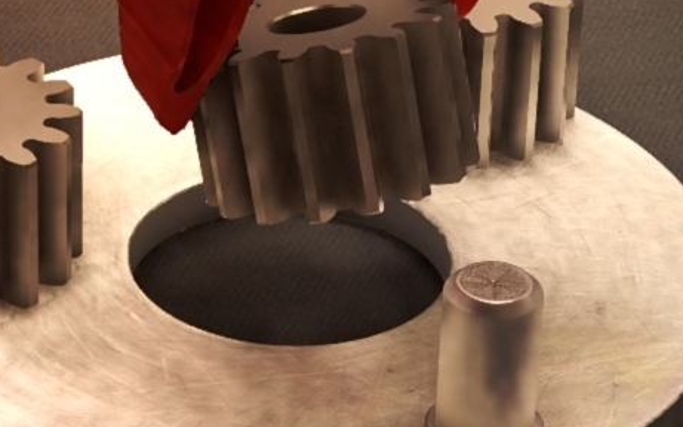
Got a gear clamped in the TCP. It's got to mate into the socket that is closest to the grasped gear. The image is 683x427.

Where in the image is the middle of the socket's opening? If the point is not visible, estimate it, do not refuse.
(289, 255)

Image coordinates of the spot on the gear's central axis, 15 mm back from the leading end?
(327, 85)

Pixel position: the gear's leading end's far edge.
(350, 138)

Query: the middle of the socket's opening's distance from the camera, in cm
60.0 cm

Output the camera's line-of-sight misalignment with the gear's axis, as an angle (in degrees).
73.2

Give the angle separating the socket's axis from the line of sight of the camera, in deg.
57.6

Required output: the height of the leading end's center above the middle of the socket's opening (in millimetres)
18

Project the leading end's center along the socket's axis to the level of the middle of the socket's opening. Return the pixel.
(339, 276)

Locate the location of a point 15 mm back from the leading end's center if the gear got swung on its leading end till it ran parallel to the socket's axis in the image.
(347, 94)

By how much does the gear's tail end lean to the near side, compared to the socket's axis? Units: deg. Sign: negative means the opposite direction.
-14.2

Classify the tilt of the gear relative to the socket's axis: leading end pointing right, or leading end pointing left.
Right

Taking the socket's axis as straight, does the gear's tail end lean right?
No

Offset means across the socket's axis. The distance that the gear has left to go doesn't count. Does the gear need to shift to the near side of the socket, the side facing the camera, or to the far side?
far

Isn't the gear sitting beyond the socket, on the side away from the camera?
No
